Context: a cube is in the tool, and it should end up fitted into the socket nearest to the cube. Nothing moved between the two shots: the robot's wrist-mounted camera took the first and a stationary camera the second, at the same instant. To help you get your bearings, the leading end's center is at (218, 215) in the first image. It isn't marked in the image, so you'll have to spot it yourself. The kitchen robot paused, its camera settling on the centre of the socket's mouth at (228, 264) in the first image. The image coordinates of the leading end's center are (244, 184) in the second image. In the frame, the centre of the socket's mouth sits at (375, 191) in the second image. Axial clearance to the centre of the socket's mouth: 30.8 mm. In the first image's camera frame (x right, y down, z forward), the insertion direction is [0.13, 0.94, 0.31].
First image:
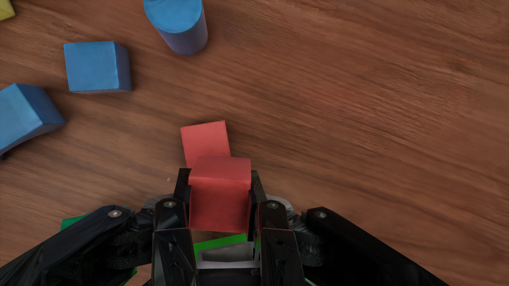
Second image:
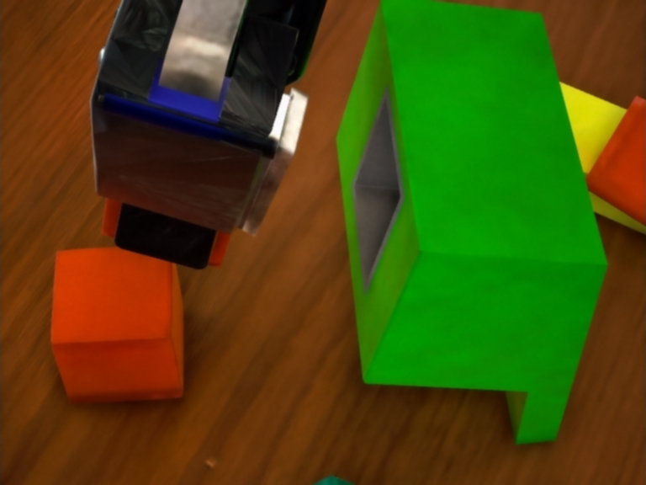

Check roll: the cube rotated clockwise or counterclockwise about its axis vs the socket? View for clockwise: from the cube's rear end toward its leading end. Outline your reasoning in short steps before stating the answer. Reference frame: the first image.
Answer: Across its leading end, its midline runs from (191, 213) to (245, 217)
Matched to the socket, that would run from (191, 215) to (245, 215)
So it's rolled about 7° clockwise
So: clockwise

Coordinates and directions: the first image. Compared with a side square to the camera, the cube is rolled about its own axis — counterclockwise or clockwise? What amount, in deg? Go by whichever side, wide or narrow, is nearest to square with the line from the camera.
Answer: clockwise, 3 degrees

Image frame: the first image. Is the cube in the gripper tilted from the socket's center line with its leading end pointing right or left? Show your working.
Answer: Leading end at (218, 215)
20 mm back along its center line: (221, 181)
If it were straight, that would be at (212, 181)
The difference has a component of 8.8 px right
At about 1.96 px/mm, that's 8.8 / 1.96 = 4.5 mm
Its rear end leans asin(4.5 / 20) = 13° that way, so its leading end points left
So: left

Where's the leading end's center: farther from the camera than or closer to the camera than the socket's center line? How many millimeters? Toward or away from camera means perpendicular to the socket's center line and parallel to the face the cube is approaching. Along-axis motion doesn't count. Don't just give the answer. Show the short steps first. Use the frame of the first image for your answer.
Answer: The first image: leading end at (218, 215), socket at (228, 264)
The second image: leading end at (244, 184), socket at (375, 191)
Let g be the gap along the axis, d the offset away from the first image's camera, and s the offset to the right in the first image
s ≈ 0.2 mm
In the first image it looks 25.2 mm out along the axis: 0.79 g + 0.62 d = 25.2
In the second image it looks 1.0 mm across the axis (down is positive): 0.71 d - 0.71 s = 1.0
Solving: g = 30.6 mm, d = 1.6 mm
So: farther, 1.6 mm
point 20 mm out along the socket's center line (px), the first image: (222, 234)
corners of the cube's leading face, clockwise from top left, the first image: (195, 199), (245, 203), (245, 233), (186, 229)
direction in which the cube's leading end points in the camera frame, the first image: [-0.09, 0.95, 0.31]
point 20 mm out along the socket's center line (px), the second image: (291, 184)
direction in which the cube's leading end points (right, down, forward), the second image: [0.96, 0.27, 0.09]
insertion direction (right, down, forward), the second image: [0.97, 0.07, 0.21]
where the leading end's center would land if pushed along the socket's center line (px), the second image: (374, 195)
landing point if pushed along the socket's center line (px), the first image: (228, 262)
